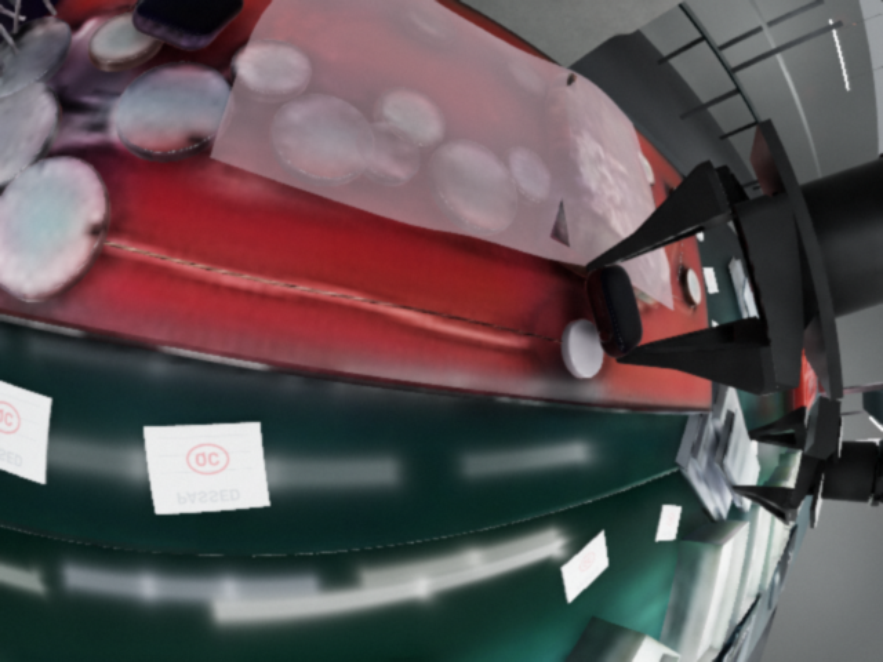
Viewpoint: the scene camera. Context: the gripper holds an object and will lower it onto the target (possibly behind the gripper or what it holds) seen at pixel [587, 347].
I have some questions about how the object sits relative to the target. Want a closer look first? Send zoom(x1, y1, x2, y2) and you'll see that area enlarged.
zoom(500, 220, 690, 410)
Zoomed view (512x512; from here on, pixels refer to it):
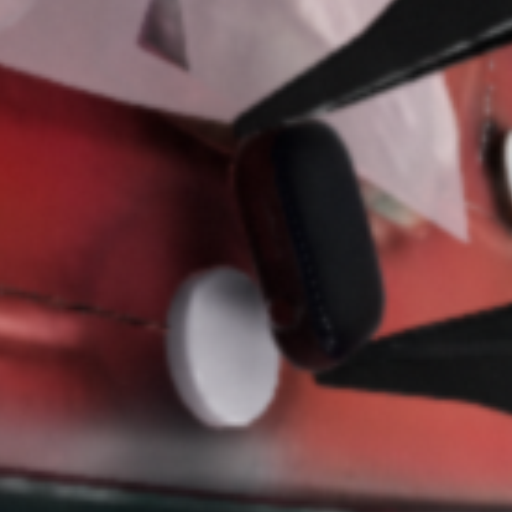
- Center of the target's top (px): (237, 344)
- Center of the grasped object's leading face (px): (285, 247)
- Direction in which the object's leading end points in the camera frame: [-0.63, 0.18, 0.76]
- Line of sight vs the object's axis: 65°
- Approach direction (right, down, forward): [-0.53, 0.15, 0.83]

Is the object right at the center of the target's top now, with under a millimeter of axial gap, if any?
No
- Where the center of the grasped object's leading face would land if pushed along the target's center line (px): (240, 258)

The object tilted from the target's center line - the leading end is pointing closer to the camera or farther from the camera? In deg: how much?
7° closer

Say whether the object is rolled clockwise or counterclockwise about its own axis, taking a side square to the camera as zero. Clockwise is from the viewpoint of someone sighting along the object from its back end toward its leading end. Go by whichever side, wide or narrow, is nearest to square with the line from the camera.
Counterclockwise

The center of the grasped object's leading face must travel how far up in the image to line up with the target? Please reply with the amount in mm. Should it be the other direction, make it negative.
-15.9

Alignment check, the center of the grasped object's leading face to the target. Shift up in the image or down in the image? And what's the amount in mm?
15.9 mm down

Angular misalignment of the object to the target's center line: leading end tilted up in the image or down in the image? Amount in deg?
1° down

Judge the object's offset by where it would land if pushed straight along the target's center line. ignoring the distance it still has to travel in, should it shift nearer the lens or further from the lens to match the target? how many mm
nearer the lens, 6.2 mm

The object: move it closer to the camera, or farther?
Closer
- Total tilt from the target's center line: 7°
